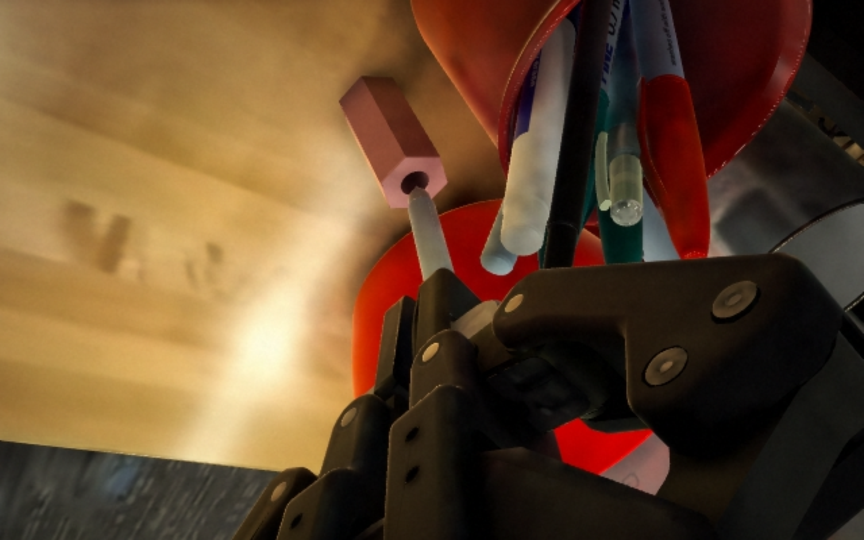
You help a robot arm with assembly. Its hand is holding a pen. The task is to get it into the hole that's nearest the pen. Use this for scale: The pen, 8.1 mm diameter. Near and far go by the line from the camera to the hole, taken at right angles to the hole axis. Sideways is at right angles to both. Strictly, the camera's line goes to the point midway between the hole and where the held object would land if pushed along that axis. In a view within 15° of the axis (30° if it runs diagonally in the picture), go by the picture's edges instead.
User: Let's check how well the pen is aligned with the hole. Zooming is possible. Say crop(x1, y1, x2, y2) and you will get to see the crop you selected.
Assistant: crop(350, 130, 490, 270)
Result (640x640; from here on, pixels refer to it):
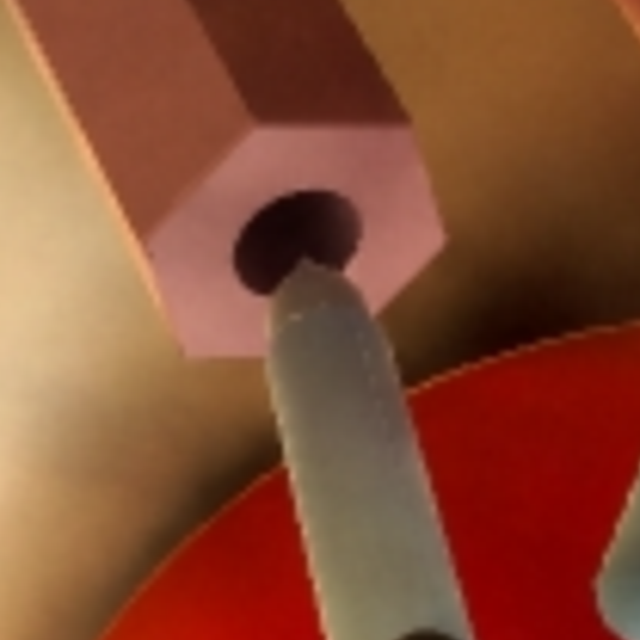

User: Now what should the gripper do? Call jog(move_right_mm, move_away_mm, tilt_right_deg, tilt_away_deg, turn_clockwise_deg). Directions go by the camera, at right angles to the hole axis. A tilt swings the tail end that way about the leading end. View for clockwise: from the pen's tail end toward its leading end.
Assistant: jog(0.2, -0.3, 7, 18, 0)
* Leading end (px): (303, 261)
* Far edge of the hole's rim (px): (321, 287)
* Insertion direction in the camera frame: [-0.35, -0.69, 0.63]
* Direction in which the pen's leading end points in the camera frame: [-0.13, -0.54, 0.83]
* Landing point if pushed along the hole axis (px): (296, 248)
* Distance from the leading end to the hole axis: 0 mm
